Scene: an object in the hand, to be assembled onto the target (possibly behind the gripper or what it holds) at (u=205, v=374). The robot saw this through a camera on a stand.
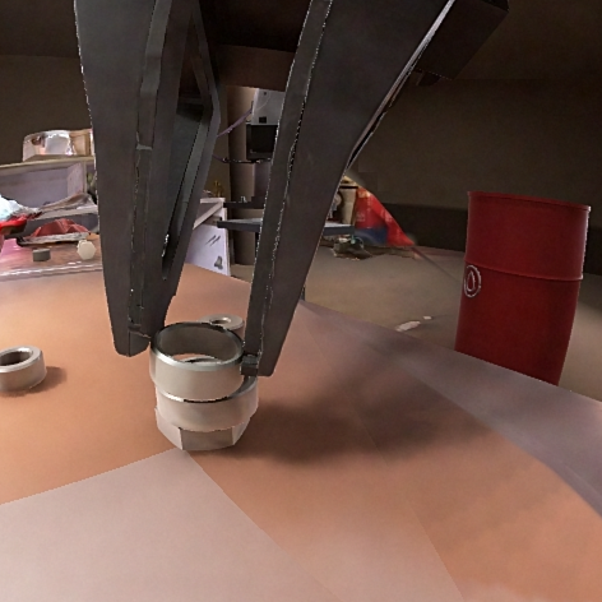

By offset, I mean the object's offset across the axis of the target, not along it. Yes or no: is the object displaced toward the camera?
Yes

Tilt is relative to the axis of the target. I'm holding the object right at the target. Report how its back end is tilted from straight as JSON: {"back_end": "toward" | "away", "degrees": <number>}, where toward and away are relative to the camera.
{"back_end": "toward", "degrees": 8}

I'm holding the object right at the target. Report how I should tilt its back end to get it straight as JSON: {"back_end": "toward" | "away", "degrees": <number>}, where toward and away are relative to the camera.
{"back_end": "away", "degrees": 8}

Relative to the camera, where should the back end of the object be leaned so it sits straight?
Away from the camera

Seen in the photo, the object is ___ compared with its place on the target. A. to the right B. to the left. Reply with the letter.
B

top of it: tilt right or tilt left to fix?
left

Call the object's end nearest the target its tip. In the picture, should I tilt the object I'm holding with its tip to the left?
No

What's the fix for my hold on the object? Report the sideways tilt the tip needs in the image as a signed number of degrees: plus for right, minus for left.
8°
